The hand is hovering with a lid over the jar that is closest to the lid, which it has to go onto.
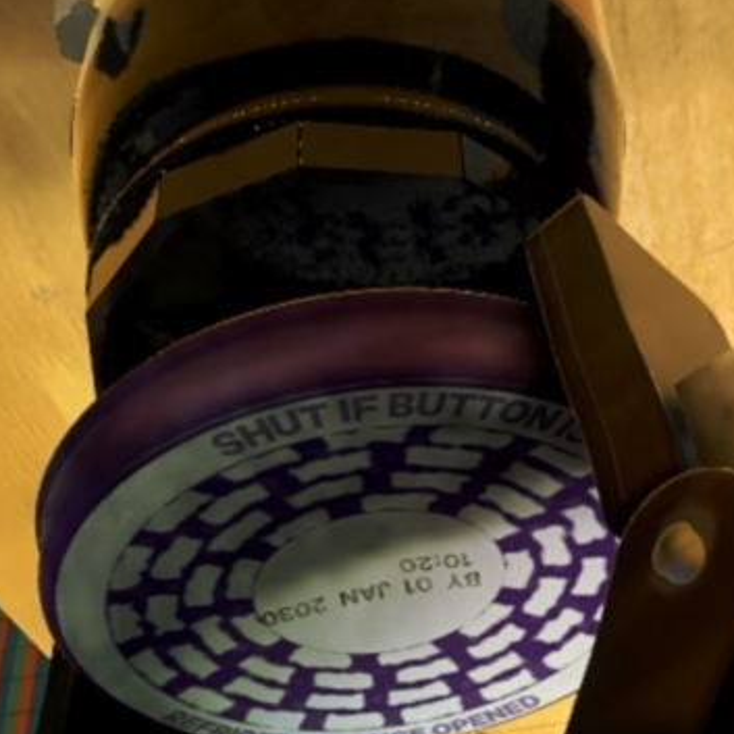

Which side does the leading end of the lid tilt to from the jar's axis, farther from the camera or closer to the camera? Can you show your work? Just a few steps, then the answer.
If it were straight, the lid would be seen about 55° from end-on
It's seen about 54° from end-on
Its back end leans 55 - 54 = 1° closer to the camera, so its leading end points farther from the camera
So: Farther
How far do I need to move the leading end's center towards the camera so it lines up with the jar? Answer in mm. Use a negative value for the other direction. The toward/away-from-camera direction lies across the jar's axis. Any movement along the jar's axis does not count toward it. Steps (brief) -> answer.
Leading end at (372, 527), jar at (353, 378)
Gap along the axis ≈ 20.6 mm
Pushed straight on, it lands at (368, 378)
Its miss has a component of 0.0 px closer to the camera
Scale that way ≈ 5.87 px/mm
Offset = 0.0 / 5.87 = 0.0 mm
So: 0.0
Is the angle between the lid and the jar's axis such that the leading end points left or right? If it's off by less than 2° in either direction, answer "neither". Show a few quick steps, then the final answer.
Leading end at (372, 527)
10 mm back along its center line: (382, 609)
If it were straight, that would be at (373, 612)
The difference has a component of 9.1 px right
At about 10.22 px/mm, that's 9.1 / 10.22 = 0.9 mm
Its back end leans asin(0.9 / 10) = 5° that way, so its leading end points left
So: Left
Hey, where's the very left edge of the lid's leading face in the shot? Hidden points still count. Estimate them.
(42, 557)
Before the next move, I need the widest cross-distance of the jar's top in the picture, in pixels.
535 px
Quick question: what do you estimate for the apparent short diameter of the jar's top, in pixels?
358 px
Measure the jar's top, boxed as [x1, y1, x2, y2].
[85, 168, 620, 527]
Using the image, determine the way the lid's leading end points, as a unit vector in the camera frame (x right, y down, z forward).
[-0.11, -0.76, 0.64]
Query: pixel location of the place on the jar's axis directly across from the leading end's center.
(355, 528)
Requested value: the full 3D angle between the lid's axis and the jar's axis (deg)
5°
